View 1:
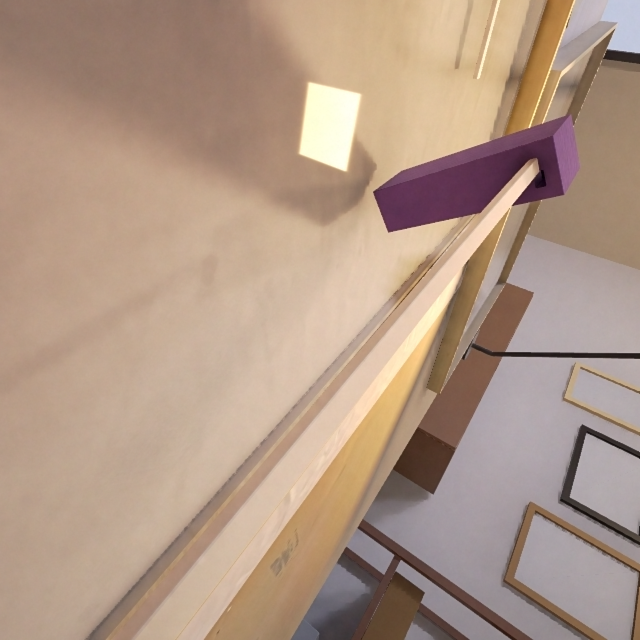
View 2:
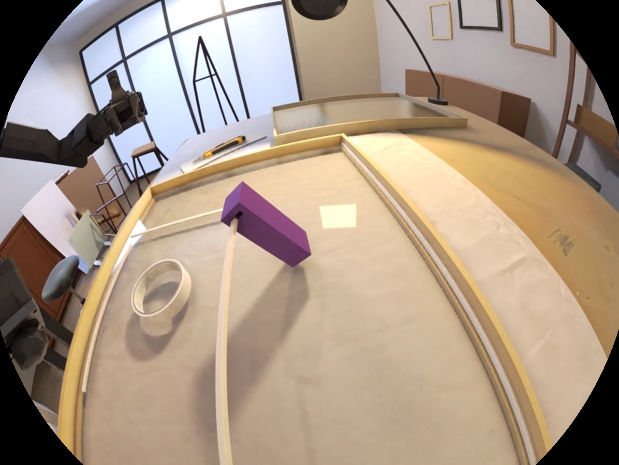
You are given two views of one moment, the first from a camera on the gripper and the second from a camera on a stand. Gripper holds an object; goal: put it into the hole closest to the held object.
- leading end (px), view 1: [534, 165]
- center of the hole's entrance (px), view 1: [539, 179]
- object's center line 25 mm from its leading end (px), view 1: [517, 186]
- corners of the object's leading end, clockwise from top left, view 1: [528, 159], [537, 157], [539, 171], [531, 173]
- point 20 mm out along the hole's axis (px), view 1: [526, 196]
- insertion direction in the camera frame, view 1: [0.58, -0.56, 0.60]
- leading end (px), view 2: [234, 221]
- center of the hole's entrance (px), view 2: [239, 214]
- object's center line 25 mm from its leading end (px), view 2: [231, 242]
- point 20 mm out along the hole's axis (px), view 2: [237, 231]
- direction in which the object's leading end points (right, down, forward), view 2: [-0.16, -0.66, 0.74]
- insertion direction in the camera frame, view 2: [-0.17, -0.65, 0.74]
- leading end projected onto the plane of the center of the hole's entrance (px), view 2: [234, 220]
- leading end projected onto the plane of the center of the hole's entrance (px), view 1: [534, 164]
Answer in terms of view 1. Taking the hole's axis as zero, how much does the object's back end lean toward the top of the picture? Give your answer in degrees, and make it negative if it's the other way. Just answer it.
+1
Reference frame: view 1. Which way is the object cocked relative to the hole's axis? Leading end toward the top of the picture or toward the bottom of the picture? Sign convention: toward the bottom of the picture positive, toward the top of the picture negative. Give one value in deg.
+1
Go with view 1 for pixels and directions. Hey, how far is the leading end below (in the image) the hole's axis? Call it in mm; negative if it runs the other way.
-5
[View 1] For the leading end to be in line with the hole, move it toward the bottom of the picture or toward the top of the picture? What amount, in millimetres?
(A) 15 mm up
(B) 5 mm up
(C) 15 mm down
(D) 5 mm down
D
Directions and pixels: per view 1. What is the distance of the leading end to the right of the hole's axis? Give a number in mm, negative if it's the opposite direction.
-4
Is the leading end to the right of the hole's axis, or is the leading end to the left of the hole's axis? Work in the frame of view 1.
left
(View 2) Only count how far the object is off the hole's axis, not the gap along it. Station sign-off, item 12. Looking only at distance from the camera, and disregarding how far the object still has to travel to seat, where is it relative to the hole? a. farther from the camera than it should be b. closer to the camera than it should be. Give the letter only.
a
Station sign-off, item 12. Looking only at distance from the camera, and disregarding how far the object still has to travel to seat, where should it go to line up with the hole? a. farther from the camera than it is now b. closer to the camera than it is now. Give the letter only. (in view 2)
b
